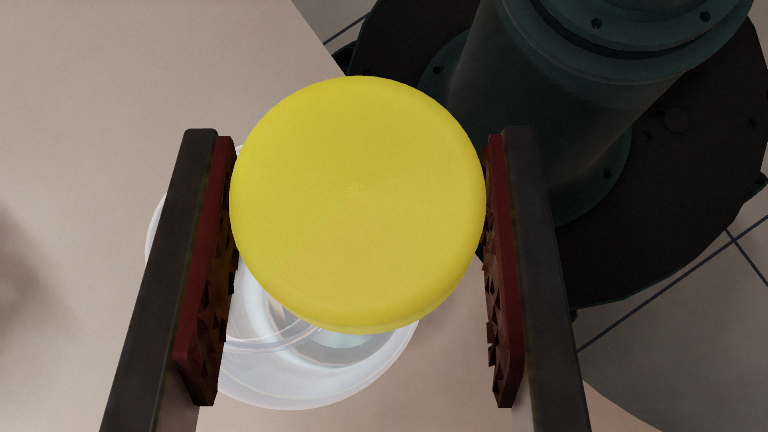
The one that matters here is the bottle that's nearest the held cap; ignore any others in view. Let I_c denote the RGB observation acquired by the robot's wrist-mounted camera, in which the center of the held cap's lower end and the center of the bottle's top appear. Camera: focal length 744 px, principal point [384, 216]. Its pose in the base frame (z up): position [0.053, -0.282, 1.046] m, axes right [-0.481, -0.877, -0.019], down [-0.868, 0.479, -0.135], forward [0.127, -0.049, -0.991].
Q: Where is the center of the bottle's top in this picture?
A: [245, 250]
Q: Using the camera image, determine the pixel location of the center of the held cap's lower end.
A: [361, 217]
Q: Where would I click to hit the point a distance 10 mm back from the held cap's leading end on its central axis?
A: [358, 204]
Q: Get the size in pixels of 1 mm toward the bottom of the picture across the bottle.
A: 5.5
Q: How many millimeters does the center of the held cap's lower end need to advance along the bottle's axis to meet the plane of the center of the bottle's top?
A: Hard to tell when looking along the axis: roughly 6 to 20 mm. A side view would settle it.
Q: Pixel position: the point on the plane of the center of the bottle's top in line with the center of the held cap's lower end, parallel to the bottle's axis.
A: [363, 222]
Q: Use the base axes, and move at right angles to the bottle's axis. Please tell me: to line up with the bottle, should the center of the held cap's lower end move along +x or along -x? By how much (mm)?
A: 6 mm +x
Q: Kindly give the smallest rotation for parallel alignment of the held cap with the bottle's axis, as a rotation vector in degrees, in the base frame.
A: [-2, -4, 0]
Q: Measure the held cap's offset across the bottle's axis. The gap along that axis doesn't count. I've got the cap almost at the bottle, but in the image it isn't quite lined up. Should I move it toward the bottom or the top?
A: bottom
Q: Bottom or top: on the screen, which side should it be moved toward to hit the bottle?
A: bottom
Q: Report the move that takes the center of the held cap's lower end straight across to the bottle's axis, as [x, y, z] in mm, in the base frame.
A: [5.9, 21.4, 0.0]
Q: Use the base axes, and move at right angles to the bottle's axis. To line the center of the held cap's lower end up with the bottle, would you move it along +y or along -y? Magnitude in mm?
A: 21 mm +y
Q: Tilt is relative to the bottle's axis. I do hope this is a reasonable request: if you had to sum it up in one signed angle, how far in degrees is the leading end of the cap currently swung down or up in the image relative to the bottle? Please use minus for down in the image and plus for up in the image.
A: -4.5°
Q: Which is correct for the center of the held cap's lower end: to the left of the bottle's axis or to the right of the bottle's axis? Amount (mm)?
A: 22 mm right
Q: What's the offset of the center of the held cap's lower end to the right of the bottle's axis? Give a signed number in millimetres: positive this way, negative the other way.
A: +22
